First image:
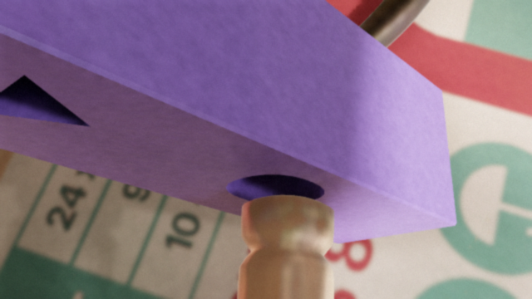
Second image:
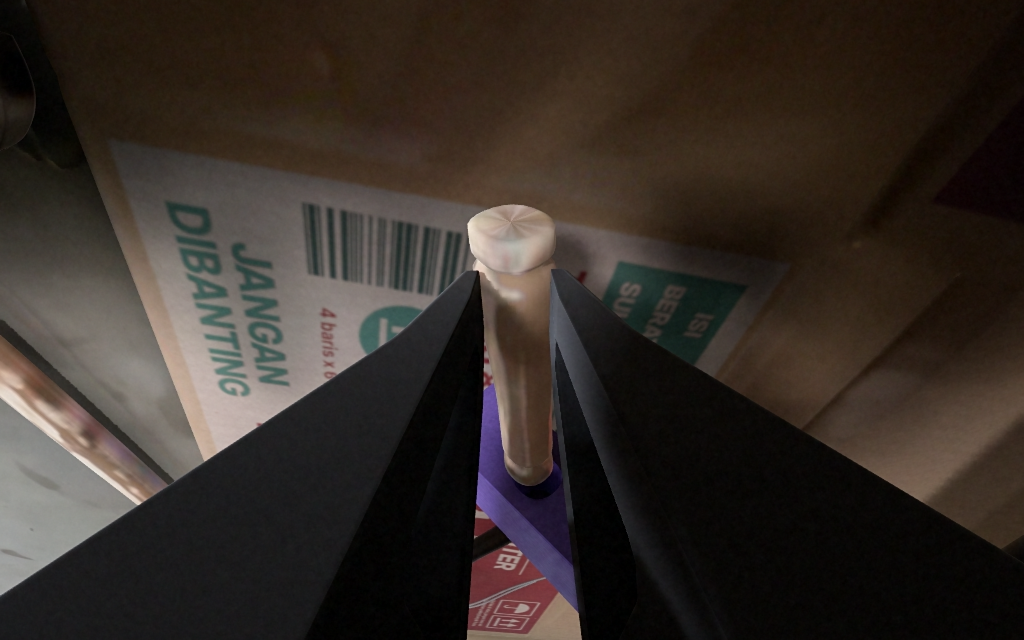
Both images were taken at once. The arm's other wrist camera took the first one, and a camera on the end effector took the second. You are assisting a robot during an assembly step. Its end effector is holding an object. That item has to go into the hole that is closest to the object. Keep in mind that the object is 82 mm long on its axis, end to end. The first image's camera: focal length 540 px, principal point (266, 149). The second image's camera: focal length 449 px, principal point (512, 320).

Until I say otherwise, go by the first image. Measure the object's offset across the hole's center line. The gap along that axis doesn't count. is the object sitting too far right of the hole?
yes
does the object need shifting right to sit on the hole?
no
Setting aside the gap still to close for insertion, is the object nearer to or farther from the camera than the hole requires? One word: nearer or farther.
farther
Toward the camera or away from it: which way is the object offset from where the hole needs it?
Away
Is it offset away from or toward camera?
Away
